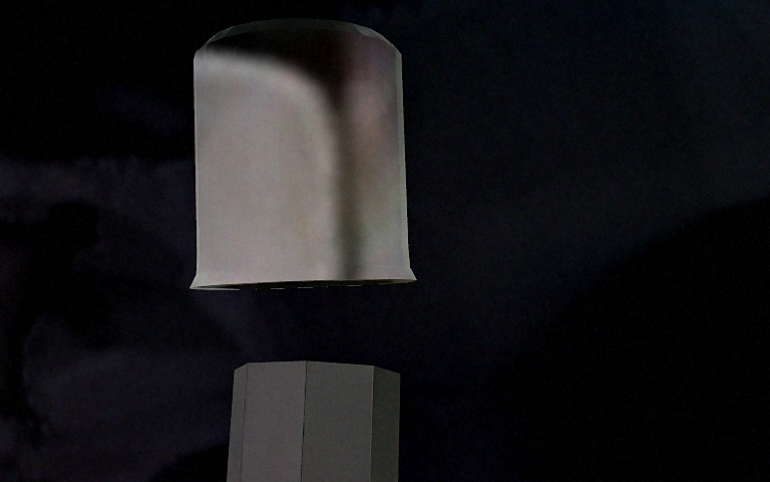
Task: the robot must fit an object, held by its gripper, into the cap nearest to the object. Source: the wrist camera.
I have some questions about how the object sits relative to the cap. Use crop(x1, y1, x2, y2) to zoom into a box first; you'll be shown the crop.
crop(140, 172, 450, 482)
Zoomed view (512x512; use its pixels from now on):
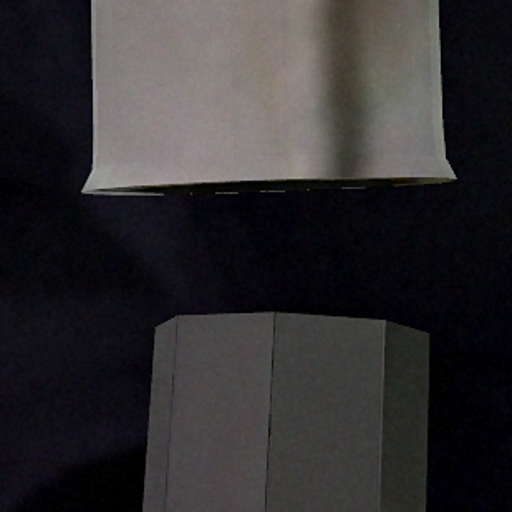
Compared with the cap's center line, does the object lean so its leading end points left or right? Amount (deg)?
4° right
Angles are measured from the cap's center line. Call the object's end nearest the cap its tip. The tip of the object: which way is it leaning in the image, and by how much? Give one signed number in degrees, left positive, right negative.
-4°
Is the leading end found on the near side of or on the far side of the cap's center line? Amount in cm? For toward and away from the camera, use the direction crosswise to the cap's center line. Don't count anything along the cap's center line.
Unclear from this view: probably between 0.1 cm to the near side and 1.2 cm to the far side. A closer look or another angle would help.
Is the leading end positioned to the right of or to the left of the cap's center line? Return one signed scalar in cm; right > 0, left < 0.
0.1
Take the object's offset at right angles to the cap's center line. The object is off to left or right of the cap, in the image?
Right
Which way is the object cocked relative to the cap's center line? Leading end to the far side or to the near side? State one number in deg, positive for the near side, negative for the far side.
-11
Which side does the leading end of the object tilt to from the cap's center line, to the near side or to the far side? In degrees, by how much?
11° to the far side
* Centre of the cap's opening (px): [272, 186]
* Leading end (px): [292, 328]
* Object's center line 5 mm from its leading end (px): [289, 408]
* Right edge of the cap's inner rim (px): [421, 181]
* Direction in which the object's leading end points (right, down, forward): [0.02, -0.96, 0.27]
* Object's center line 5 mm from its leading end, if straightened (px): [294, 408]
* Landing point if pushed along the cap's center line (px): [287, 186]
